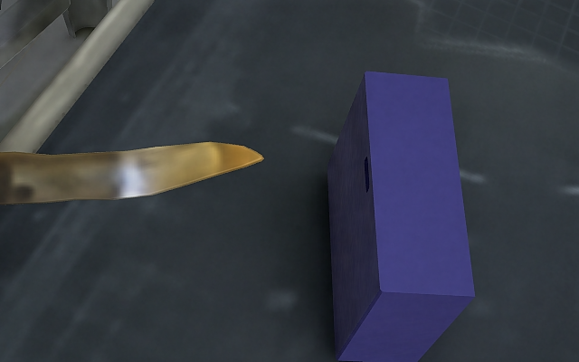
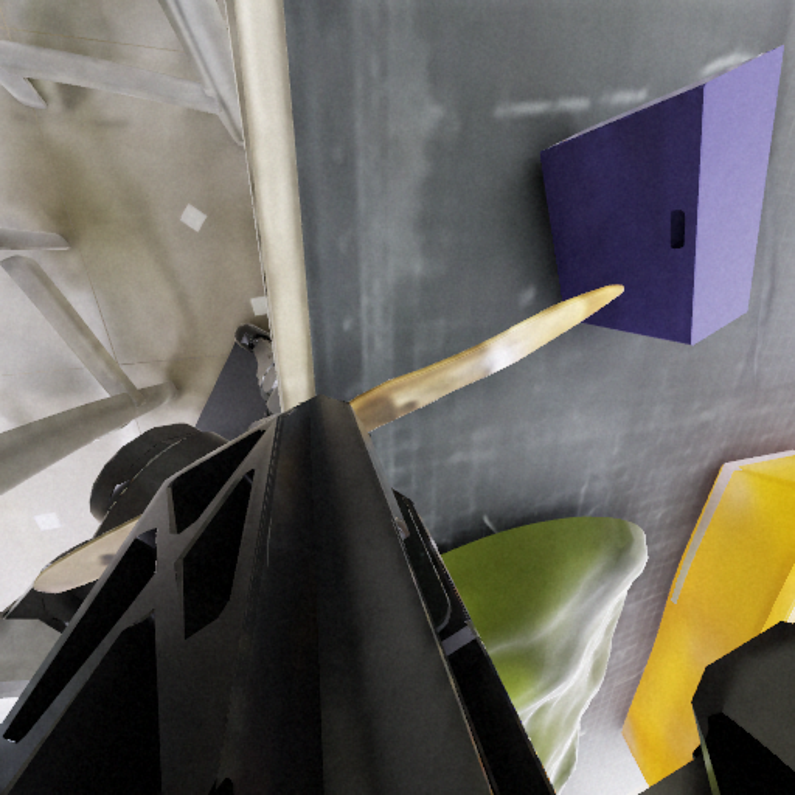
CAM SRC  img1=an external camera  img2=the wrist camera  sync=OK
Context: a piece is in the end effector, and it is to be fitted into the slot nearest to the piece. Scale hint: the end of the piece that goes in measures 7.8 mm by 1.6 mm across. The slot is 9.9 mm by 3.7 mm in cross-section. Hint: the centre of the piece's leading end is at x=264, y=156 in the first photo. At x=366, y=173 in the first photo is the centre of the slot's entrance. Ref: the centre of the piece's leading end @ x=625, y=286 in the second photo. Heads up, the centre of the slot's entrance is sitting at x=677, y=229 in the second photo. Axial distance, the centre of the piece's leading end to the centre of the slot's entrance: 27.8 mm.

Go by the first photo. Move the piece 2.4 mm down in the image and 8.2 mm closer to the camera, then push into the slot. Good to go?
No. That move goes the wrong way. Tilt the piece's tail end 8° up in the image and 7° closer to the camera, pivoting on its leading end. Twist it 23° counterclockwise, as seen from its tail end. Shift the piece 2.4 mm down in the image and 8.2 mm farther from the camera. Then slide it straight in.
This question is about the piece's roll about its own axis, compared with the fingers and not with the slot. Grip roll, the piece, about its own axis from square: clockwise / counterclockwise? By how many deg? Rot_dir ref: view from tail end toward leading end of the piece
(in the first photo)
27° clockwise
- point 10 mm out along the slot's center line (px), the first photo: x=328, y=171
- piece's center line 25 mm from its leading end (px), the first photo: x=160, y=163
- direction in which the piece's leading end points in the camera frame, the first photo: [1.00, -0.07, 0.04]
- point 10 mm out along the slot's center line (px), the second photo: x=648, y=246
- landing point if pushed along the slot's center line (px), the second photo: x=713, y=236
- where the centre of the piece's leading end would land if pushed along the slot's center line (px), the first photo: x=375, y=165
